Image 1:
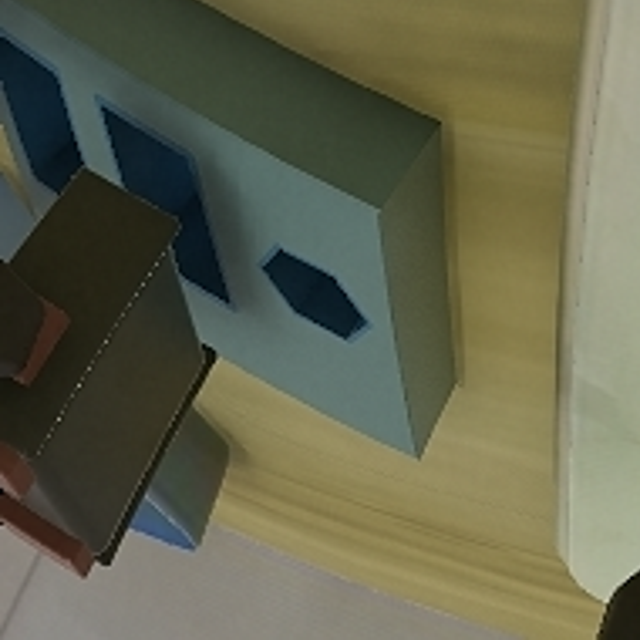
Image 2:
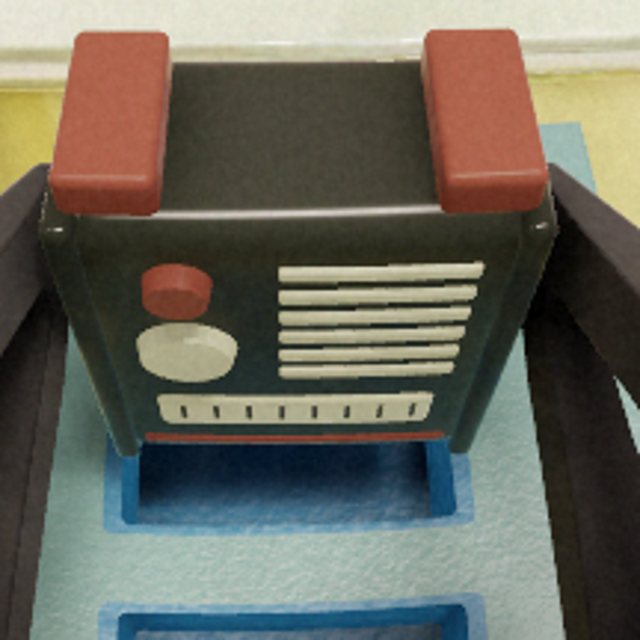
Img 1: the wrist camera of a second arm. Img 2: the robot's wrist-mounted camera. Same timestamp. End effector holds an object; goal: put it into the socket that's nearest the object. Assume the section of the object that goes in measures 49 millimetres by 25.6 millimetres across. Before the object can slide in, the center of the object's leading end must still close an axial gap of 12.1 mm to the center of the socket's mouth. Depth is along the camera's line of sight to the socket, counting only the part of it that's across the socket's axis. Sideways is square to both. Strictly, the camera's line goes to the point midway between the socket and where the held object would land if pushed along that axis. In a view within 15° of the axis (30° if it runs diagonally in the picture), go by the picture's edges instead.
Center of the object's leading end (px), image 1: [155, 263]
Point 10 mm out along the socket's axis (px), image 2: [289, 423]

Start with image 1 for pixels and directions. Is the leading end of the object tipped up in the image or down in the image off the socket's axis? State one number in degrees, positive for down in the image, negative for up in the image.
-3
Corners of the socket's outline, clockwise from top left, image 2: [127, 366], [440, 359], [457, 516], [120, 524]
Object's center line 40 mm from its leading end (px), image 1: [62, 409]

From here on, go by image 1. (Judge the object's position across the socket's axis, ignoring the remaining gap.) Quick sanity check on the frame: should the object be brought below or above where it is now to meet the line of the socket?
Above

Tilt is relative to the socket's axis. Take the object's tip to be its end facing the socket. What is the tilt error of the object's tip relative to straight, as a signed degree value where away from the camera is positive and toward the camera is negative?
+3°
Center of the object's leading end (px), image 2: [293, 384]
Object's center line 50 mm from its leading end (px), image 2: [297, 185]
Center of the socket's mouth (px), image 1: [166, 211]

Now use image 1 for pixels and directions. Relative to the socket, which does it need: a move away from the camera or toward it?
away

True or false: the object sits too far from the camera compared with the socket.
False
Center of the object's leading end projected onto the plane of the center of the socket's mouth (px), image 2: [290, 411]
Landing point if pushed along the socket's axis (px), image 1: [184, 225]
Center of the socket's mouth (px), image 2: [287, 443]
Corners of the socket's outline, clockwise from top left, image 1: [99, 103], [191, 160], [232, 306], [146, 254]
